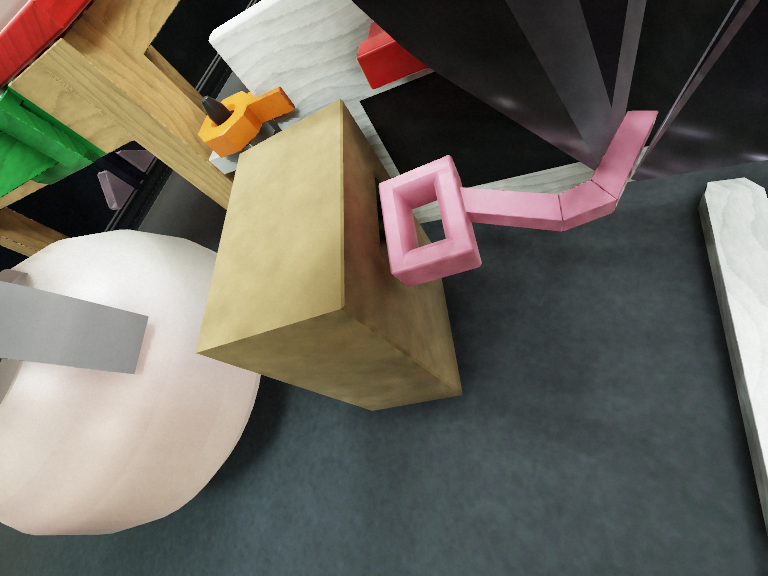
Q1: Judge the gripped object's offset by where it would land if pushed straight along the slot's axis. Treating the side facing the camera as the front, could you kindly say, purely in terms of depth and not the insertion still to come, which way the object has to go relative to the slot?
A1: Toward the back
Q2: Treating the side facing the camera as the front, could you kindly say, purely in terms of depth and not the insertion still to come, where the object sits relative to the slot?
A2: In front of it
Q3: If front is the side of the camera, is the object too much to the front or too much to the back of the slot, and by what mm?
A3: Too much to the front, 15 mm.
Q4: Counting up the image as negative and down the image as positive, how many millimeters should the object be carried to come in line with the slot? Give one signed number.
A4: -5 mm
